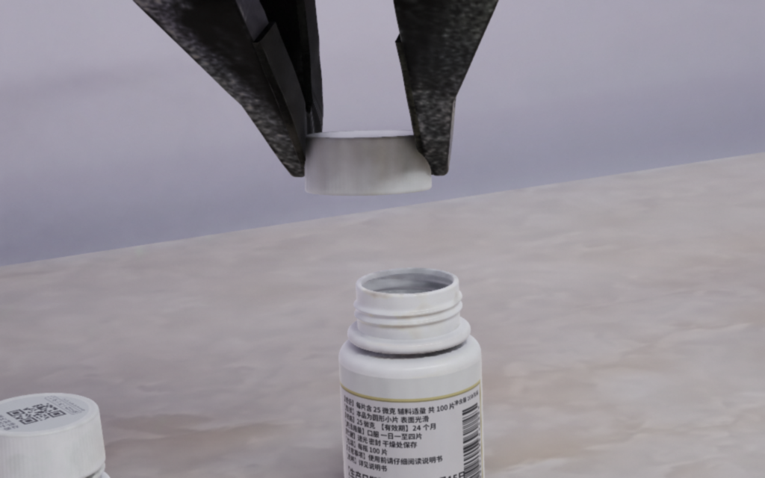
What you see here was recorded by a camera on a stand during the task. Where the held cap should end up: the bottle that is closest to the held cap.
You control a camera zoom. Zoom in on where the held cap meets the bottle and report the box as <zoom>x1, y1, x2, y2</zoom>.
<zoom>240, 110, 510, 380</zoom>
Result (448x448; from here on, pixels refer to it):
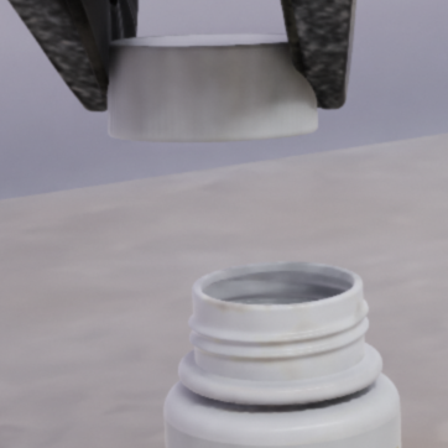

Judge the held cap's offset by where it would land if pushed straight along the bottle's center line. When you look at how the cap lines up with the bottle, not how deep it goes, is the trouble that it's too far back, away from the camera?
No

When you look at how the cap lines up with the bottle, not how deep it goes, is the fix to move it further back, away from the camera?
Yes

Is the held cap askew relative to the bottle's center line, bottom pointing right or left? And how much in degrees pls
Left, 1°

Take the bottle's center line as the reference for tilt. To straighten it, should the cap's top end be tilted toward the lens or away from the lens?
Toward the lens, 7 degrees.
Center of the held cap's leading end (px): x=212, y=132
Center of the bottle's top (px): x=277, y=283
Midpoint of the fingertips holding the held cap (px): x=221, y=71
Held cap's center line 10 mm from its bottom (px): x=210, y=59
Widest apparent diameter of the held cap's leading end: 209 px
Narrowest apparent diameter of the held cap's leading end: 20 px
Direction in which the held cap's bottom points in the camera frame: [0.03, 0.99, 0.12]
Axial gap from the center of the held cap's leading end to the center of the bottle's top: 24.8 mm
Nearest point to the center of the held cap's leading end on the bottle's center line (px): x=271, y=113
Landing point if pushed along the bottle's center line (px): x=220, y=306
